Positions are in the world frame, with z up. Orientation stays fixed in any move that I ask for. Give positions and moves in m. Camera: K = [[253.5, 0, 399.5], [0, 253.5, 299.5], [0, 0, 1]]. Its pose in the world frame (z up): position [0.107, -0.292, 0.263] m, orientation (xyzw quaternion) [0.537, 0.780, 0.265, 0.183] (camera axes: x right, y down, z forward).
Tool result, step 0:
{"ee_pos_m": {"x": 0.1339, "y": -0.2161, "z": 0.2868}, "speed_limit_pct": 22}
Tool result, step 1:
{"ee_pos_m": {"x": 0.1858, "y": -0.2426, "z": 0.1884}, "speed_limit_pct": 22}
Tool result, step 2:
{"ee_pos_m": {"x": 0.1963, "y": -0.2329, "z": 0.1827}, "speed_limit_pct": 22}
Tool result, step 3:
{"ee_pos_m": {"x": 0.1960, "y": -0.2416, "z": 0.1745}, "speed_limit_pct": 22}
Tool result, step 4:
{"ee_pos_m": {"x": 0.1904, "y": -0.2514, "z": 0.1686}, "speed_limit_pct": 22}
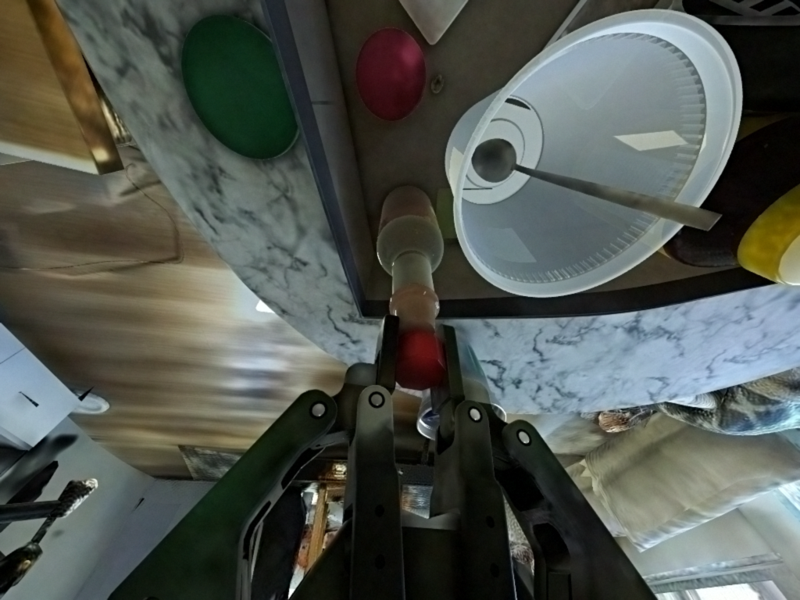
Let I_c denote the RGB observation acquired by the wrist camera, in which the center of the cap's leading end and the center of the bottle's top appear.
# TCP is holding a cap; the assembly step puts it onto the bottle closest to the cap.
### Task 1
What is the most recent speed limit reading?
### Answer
22%

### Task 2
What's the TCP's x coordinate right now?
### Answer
0.1904

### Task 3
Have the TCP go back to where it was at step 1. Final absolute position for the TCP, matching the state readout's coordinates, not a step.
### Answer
{"x": 0.1858, "y": -0.2426, "z": 0.1884}
